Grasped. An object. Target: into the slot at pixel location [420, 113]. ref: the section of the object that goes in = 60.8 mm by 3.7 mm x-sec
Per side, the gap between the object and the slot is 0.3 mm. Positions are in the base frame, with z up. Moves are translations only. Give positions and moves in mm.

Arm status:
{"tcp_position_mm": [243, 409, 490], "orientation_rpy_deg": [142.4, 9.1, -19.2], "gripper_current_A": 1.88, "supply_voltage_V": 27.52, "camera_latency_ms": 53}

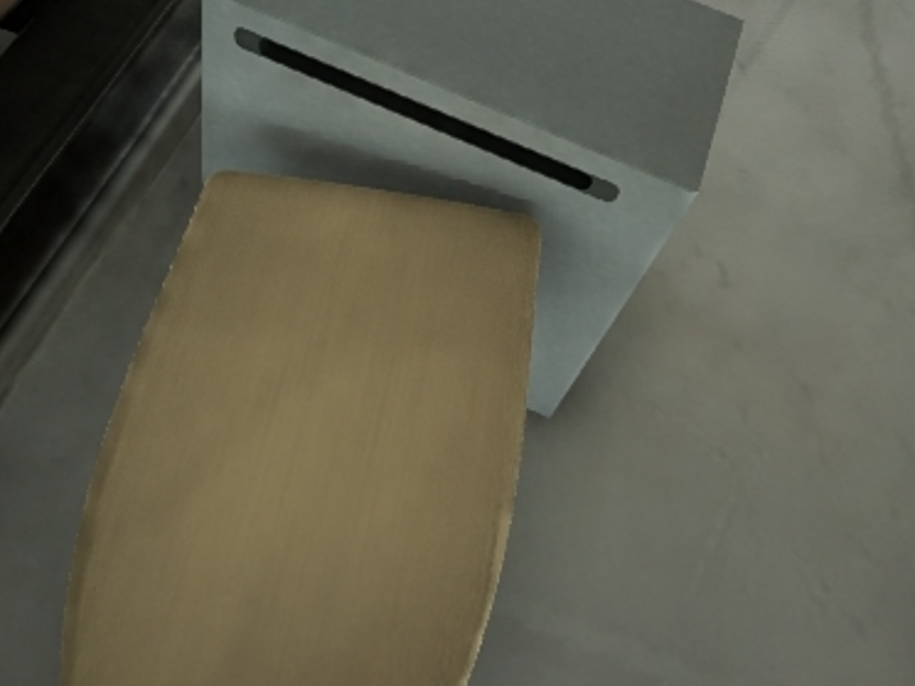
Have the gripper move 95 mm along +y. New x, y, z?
[243, 504, 490]
